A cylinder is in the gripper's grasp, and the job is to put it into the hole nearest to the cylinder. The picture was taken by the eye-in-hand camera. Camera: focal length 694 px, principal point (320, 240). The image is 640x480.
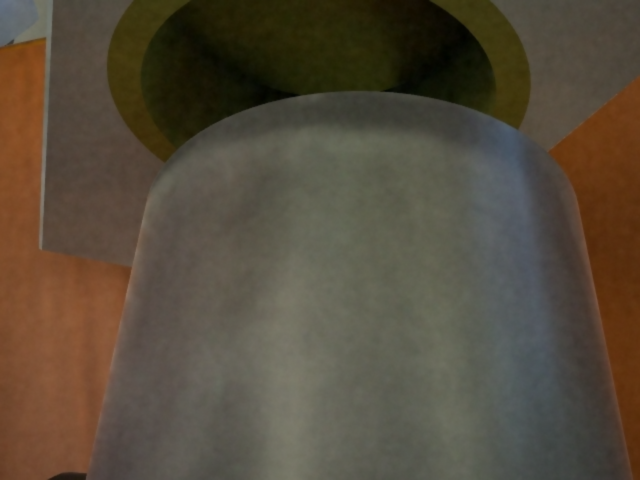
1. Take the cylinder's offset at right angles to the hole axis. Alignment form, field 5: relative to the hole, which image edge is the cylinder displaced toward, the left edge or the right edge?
Right edge
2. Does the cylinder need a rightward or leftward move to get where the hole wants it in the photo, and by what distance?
Leftward, 5.4 mm
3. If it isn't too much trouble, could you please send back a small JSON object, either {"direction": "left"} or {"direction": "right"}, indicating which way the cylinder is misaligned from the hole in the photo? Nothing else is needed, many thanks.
{"direction": "right"}
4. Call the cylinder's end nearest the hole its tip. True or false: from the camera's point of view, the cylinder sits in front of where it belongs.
True
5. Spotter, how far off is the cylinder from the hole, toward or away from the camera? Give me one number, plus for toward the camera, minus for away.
+6.6 mm
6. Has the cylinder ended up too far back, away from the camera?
No
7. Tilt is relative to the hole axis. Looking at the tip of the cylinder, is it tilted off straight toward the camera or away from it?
Away
